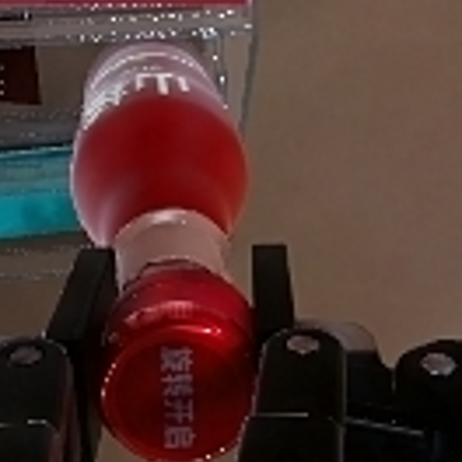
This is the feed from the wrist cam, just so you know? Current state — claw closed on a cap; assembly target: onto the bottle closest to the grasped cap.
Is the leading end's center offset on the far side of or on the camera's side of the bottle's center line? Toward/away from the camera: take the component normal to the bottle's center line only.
Camera's side
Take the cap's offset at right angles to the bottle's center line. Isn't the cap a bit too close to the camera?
Yes
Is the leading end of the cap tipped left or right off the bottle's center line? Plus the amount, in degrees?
Right, 5.3 degrees
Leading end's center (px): (182, 337)
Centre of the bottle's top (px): (174, 308)
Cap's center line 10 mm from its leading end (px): (180, 366)
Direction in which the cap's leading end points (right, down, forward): [0.00, -0.21, 0.98]
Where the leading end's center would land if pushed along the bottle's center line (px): (177, 290)
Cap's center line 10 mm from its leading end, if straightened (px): (186, 368)
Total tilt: 6.1 degrees
